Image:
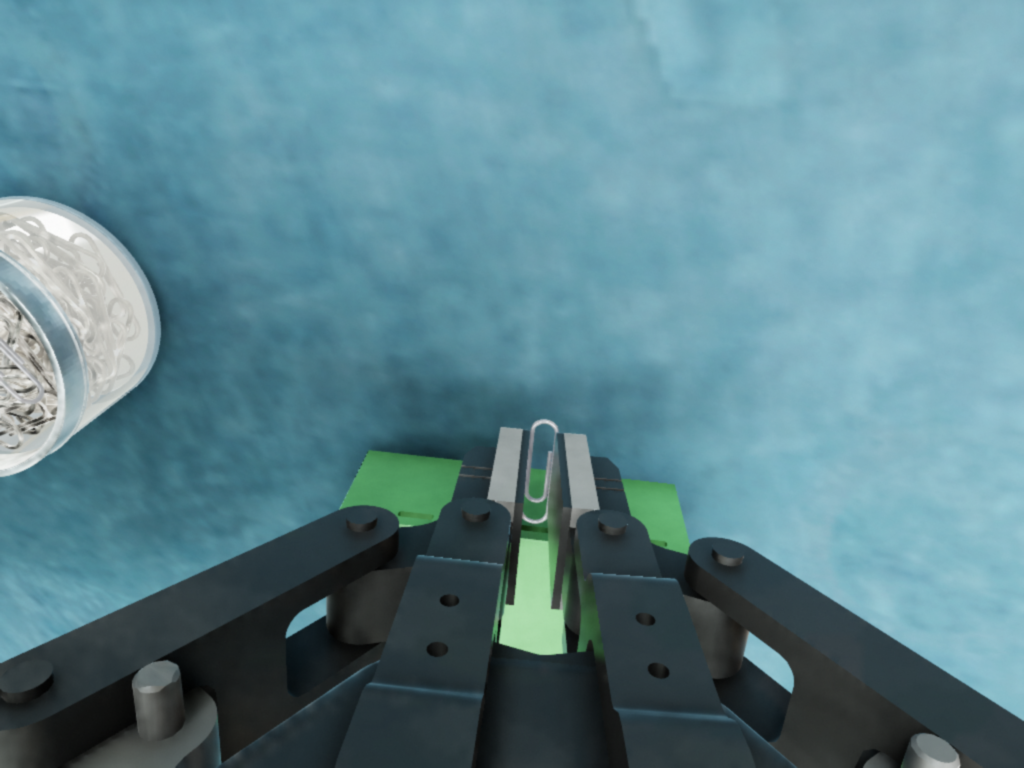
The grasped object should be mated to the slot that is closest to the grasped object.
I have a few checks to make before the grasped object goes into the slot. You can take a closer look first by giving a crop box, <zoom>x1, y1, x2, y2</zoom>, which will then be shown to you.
<zoom>440, 400, 610, 570</zoom>
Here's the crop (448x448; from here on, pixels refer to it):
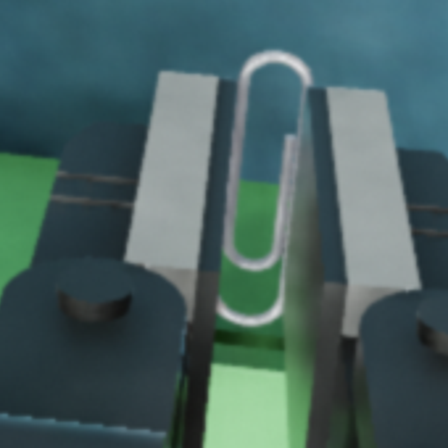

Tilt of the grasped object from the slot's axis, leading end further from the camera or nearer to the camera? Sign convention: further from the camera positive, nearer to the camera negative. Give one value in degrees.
0

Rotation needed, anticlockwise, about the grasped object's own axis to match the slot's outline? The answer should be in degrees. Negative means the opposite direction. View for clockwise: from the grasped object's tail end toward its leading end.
5
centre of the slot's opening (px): (242, 339)
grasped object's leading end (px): (244, 324)
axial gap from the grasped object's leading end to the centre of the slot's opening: 1.5 mm
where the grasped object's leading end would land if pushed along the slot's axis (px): (242, 337)
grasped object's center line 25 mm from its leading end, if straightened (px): (273, 89)
